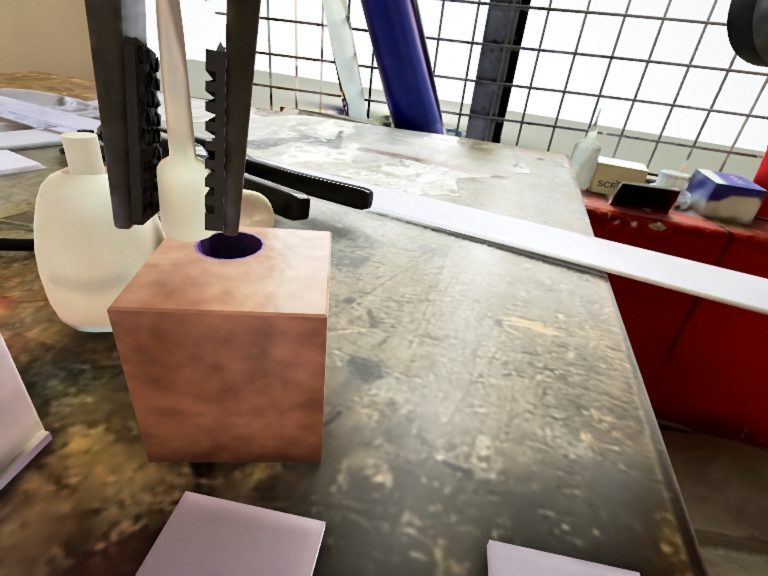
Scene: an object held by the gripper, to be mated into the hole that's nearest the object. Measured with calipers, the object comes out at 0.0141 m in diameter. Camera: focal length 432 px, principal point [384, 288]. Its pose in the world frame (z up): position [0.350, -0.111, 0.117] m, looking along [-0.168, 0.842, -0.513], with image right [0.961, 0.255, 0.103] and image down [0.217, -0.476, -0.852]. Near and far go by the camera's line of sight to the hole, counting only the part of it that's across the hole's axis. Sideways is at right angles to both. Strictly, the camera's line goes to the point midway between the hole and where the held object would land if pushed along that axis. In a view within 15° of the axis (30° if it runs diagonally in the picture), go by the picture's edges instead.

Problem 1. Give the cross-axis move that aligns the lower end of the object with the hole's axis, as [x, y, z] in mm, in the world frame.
[2.8, 13.8, 0.0]

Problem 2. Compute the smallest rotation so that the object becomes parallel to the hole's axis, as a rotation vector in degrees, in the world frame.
[-10, -10, 0]

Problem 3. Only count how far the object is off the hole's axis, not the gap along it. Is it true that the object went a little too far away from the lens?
No

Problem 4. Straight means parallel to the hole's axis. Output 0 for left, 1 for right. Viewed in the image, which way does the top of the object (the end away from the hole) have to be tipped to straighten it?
0

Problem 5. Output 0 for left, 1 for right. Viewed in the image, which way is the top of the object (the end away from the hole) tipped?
1

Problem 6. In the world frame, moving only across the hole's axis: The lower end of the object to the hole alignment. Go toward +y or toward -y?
+y

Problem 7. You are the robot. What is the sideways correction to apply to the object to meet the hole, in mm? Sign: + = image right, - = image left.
+10.3 mm

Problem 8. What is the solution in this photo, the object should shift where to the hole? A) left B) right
B

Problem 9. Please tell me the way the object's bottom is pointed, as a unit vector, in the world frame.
[-0.18, 0.18, -0.97]

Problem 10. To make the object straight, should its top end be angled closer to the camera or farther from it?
It should be angled farther from the camera.

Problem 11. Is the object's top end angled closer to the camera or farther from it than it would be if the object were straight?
It's angled closer to the camera.

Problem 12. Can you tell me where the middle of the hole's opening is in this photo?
[230, 244]

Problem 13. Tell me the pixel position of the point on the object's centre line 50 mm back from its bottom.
[170, 20]

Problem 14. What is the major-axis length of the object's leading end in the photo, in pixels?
57 px

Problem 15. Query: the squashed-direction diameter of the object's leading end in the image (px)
32 px

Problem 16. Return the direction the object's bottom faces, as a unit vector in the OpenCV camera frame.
[-0.23, 0.70, 0.68]

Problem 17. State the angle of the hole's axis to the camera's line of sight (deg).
64 degrees

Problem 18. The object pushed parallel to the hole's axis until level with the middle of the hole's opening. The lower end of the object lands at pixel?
[195, 261]
